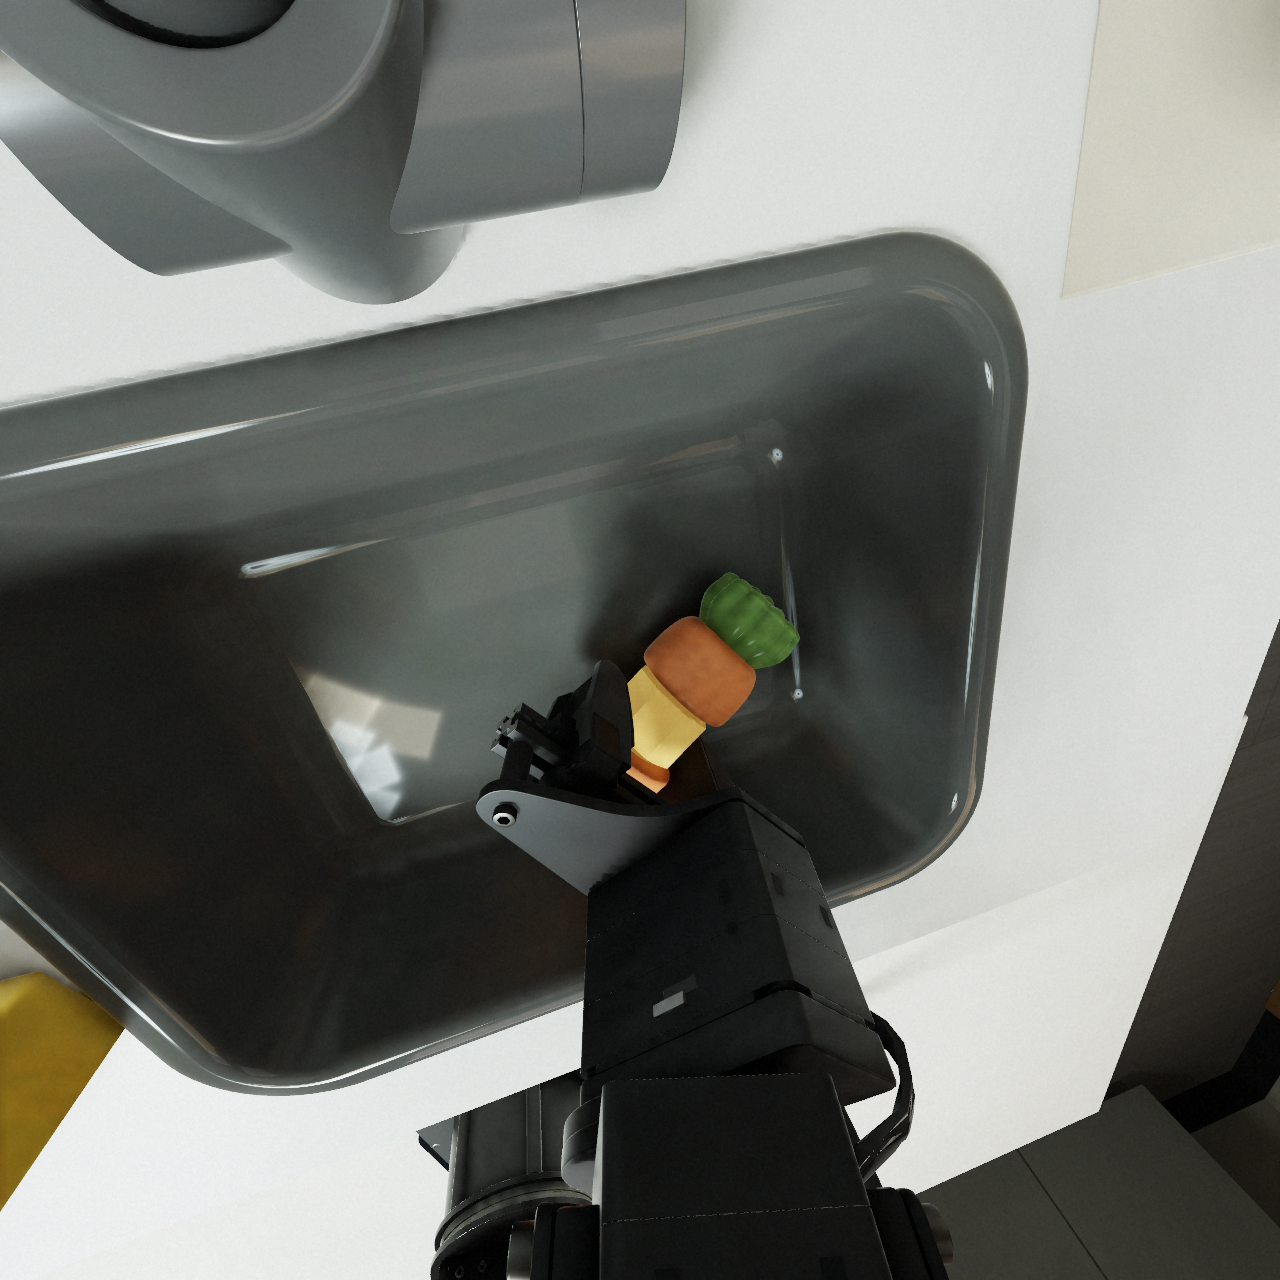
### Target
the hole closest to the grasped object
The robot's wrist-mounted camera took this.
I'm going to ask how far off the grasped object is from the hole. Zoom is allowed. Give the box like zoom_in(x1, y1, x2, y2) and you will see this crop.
zoom_in(600, 630, 740, 770)
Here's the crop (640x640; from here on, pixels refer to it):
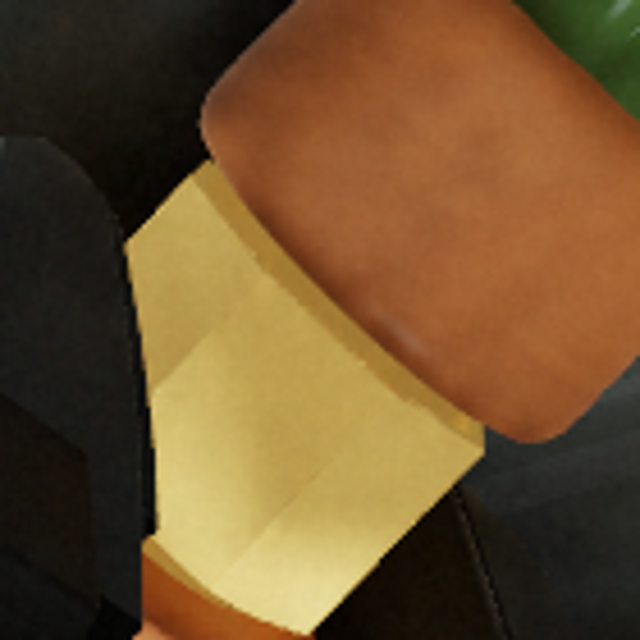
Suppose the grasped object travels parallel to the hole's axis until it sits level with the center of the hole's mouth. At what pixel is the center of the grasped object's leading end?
[356, 282]
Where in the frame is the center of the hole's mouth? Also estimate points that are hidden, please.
[362, 281]
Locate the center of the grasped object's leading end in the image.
[341, 298]
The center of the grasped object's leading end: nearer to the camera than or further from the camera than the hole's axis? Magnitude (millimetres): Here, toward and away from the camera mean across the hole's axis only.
Unclear from this view: somewhere between 10.0 mm nearer and 1.0 mm nearer. I'd look again from closer, or from another side.
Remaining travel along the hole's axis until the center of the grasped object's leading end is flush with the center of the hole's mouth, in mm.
1.7 mm
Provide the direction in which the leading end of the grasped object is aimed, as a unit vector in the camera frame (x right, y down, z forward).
[0.67, -0.74, -0.12]
